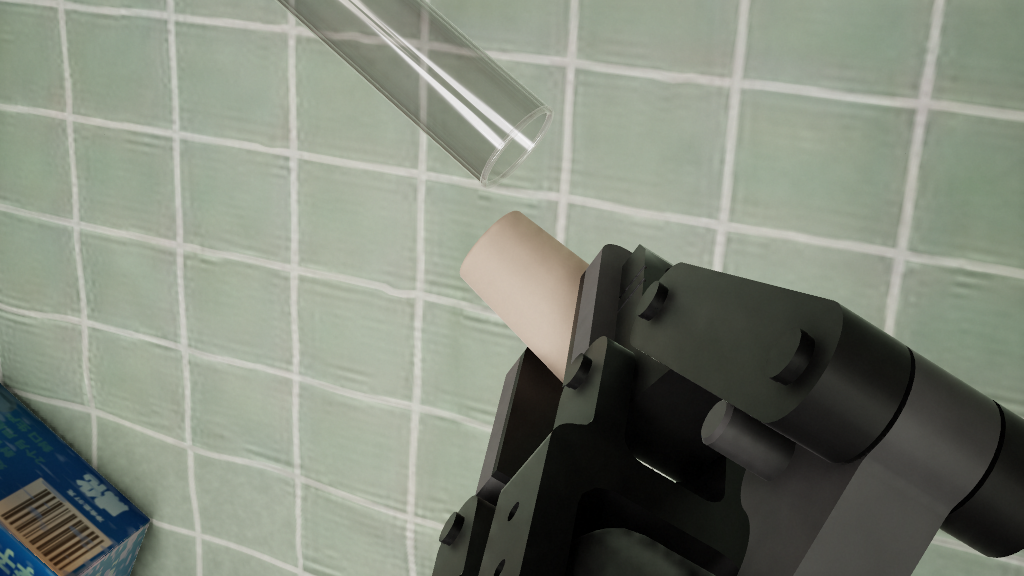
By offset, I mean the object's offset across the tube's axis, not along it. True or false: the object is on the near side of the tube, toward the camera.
True
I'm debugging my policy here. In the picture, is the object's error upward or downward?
Downward
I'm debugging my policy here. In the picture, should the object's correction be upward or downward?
Upward
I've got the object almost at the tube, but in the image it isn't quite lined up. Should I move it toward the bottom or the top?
top
